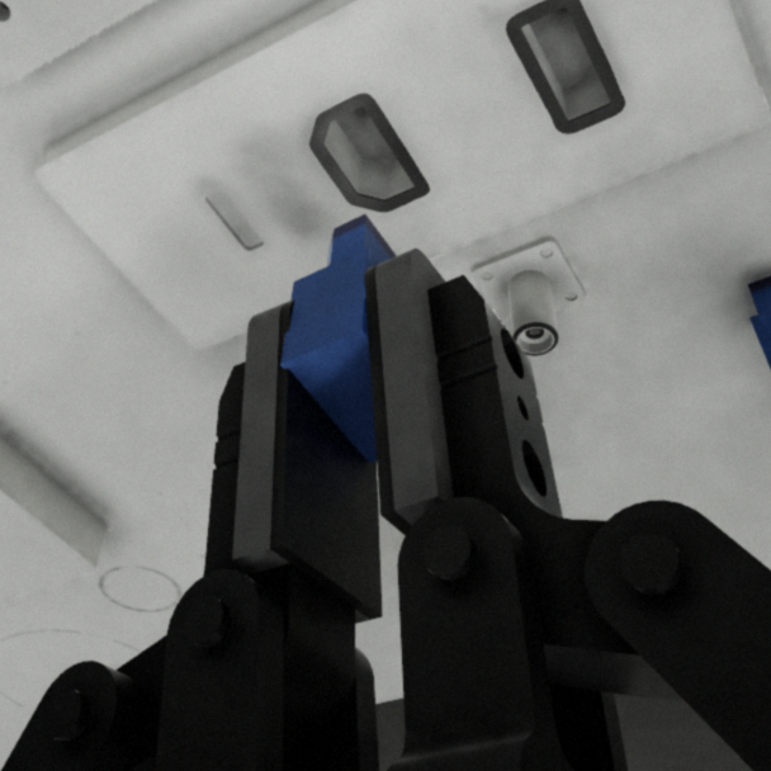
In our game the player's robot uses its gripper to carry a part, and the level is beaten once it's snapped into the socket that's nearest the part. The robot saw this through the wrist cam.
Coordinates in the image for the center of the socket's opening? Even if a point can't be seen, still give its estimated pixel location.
(365, 159)
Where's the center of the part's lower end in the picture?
(374, 267)
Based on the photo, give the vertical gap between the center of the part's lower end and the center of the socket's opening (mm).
31.5 mm
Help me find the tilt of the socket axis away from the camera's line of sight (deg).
34°
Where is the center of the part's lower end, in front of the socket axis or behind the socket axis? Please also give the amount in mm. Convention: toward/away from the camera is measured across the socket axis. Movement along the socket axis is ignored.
In front, 2.6 mm
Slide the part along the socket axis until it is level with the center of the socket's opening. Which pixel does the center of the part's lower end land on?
(382, 148)
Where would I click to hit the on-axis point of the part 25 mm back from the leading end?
(366, 390)
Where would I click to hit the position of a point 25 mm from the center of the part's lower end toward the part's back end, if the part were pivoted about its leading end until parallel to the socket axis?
(366, 392)
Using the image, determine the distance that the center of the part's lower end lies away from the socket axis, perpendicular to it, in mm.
3.7 mm
